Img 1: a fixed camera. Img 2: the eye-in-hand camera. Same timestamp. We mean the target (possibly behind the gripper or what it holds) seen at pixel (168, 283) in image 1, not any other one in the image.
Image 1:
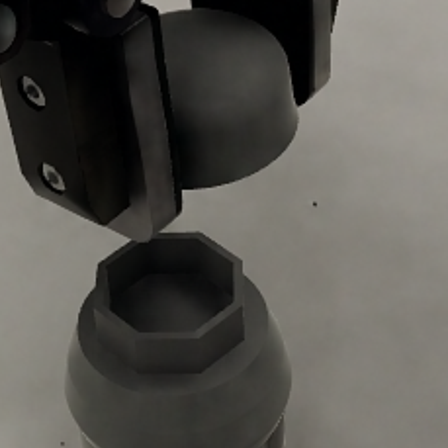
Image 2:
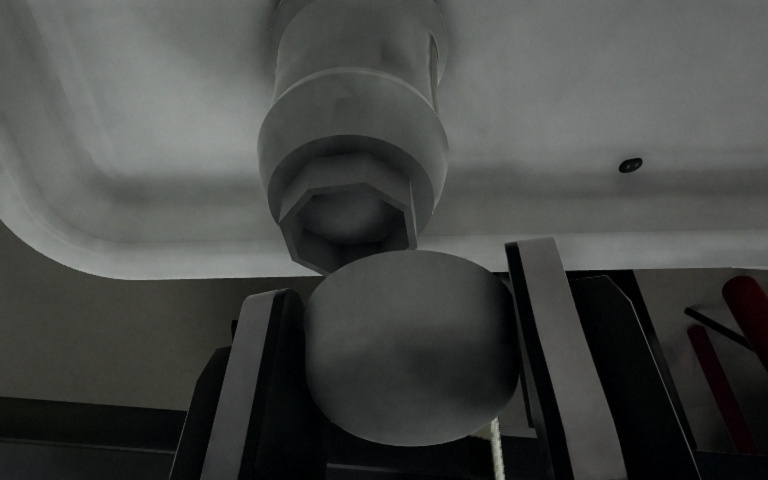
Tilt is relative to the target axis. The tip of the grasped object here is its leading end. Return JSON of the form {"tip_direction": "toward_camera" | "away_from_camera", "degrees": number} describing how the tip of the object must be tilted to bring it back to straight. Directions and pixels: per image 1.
{"tip_direction": "away_from_camera", "degrees": 1.6}
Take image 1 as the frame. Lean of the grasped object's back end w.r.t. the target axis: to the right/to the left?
Left
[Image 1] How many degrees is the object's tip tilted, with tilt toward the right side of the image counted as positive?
1.7°
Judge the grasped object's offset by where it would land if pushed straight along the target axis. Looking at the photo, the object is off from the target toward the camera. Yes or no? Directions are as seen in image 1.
No
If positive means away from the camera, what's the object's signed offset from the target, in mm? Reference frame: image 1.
+9.6 mm
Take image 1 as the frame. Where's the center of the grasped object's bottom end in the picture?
[193, 121]
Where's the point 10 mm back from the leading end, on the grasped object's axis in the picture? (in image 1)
[187, 67]
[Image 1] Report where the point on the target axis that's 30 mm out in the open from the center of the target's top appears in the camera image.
[155, 137]
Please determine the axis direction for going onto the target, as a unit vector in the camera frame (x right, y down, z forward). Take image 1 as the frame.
[0.11, 0.70, 0.70]
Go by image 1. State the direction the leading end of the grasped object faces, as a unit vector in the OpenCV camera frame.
[0.14, 0.72, 0.68]
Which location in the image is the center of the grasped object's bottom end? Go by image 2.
[410, 327]
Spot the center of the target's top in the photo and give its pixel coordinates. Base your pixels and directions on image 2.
[349, 235]
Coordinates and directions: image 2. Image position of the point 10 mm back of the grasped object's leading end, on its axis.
[412, 385]
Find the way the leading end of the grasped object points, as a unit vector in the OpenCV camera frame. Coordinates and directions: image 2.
[0.01, -0.67, 0.74]
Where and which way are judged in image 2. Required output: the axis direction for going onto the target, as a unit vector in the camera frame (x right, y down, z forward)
[0.00, -0.70, 0.71]
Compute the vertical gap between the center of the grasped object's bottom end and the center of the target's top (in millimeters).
24.4
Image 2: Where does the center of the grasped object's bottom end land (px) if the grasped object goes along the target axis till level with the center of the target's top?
[406, 214]
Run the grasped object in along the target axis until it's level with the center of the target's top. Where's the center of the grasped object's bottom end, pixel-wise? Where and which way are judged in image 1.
[200, 238]
